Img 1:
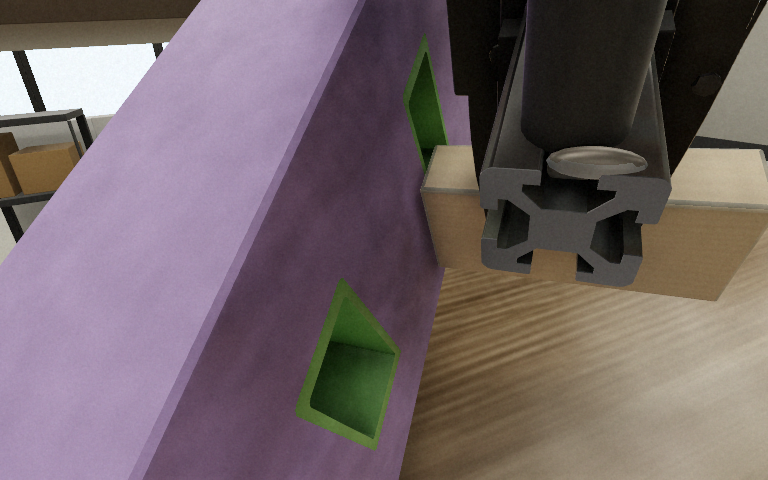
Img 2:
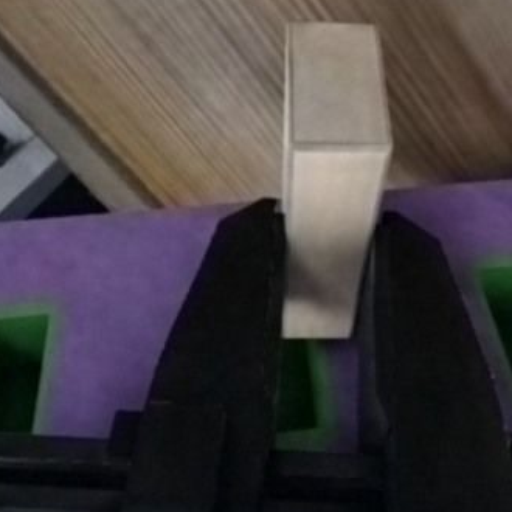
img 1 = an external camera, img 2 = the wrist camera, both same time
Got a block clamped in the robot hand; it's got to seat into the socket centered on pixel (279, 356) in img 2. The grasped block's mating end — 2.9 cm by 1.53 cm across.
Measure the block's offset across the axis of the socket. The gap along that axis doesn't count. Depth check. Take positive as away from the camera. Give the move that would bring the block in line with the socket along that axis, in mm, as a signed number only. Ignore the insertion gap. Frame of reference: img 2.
-18.3
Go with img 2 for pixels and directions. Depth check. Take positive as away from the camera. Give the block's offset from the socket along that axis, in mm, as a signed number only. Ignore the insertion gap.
+18.3
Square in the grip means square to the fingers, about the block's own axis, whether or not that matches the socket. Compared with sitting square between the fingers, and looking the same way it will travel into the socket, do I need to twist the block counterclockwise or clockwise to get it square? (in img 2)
clockwise
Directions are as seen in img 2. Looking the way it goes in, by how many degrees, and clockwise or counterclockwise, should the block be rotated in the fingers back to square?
It should be rotated 4° clockwise back to square.
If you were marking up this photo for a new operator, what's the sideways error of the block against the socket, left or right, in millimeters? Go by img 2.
Right, 6.4 mm
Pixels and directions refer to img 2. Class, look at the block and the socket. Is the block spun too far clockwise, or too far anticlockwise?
clockwise
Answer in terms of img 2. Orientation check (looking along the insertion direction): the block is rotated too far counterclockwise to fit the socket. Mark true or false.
False
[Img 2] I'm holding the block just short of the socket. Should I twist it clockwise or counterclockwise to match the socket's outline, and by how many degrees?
Counterclockwise, 7 degrees.
